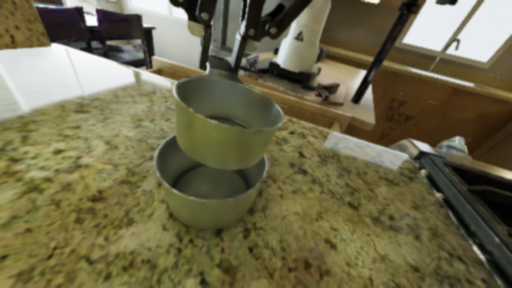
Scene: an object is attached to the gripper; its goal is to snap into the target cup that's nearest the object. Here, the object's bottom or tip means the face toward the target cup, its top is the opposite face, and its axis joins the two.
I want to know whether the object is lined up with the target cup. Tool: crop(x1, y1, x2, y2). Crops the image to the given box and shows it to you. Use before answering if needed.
crop(110, 20, 330, 240)
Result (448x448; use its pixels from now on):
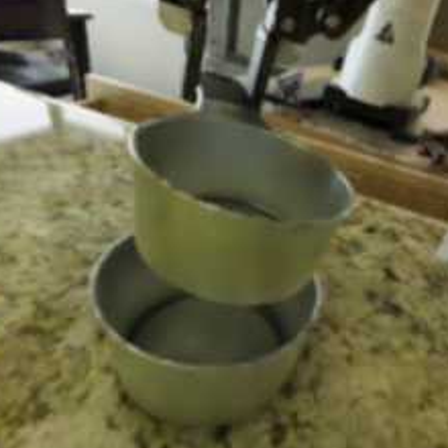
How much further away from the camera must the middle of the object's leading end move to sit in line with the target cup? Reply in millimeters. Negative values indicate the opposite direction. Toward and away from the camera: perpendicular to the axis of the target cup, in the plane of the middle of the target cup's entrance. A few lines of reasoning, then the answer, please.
Bottom at (230, 243), target cup at (215, 274)
Gap along the axis ≈ 15.1 mm
Pushed straight in, it lands at (227, 273)
Its miss has a component of 2.1 px farther from the camera
Scale that way ≈ 1.65 px/mm
Offset = 2.1 / 1.65 = 1.3 mm
Answer: -1.3
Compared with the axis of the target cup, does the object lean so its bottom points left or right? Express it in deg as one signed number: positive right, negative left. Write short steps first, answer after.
Bottom at (230, 243)
30 mm back along its center line: (248, 171)
If it were straight, that would be at (238, 170)
The difference has a component of 10.3 px right
At about 3.07 px/mm, that's 10.3 / 3.07 = 3.4 mm
Its top leans asin(3.4 / 30) = 7° that way, so its bottom points left
Answer: -7
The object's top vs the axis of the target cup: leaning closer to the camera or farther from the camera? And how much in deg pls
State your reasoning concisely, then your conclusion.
If it were straight, the object would be seen about 54° from end-on
It's seen about 55° from end-on
Its top leans 55 - 54 = 1° farther from the camera, so its bottom points closer to the camera
Answer: 1° farther
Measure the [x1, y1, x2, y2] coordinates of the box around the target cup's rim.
[95, 217, 317, 363]
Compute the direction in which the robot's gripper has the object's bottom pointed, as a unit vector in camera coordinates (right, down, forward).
[-0.30, 0.78, 0.55]
